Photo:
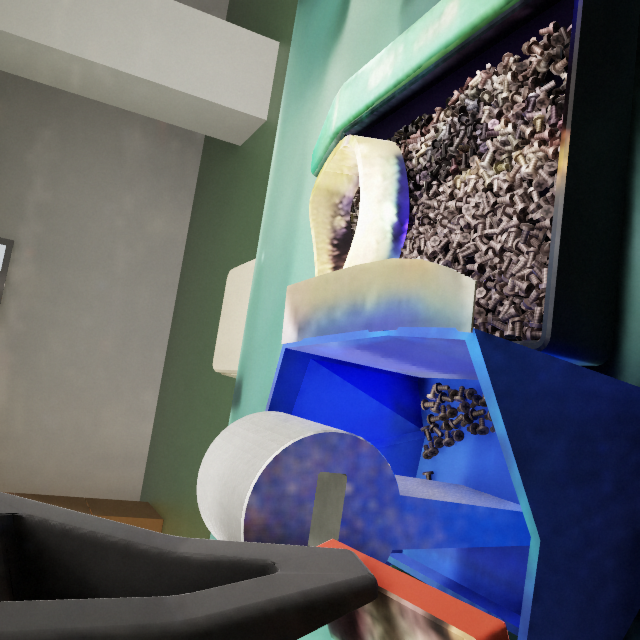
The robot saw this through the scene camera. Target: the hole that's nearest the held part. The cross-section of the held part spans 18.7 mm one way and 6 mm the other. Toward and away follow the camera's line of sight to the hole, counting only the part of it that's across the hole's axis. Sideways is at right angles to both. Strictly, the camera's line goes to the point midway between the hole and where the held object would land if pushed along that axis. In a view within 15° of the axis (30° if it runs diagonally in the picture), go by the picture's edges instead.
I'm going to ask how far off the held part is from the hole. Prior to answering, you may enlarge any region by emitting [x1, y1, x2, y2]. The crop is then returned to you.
[190, 340, 490, 640]
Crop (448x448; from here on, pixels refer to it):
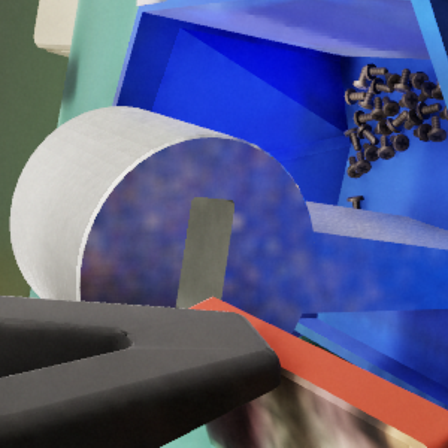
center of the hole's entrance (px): [204, 267]
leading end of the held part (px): [210, 368]
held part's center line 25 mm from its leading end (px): [324, 439]
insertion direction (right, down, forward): [-0.42, 0.02, 0.91]
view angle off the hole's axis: 30 degrees
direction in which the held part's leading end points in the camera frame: [-0.49, 0.06, 0.87]
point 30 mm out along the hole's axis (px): [316, 337]
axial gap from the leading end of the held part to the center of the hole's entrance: 8.3 mm
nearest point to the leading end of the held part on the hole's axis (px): [230, 284]
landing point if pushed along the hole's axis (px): [184, 347]
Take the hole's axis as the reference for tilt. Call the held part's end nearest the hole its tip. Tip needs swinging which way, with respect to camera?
Away from the camera.
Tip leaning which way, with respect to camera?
Toward the camera.
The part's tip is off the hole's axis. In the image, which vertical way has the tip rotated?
Down
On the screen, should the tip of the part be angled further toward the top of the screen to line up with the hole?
Yes
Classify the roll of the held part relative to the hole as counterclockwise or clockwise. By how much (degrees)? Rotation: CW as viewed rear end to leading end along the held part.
counterclockwise, 24 degrees
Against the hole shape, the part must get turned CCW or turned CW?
CW
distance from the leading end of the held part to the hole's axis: 11.2 mm
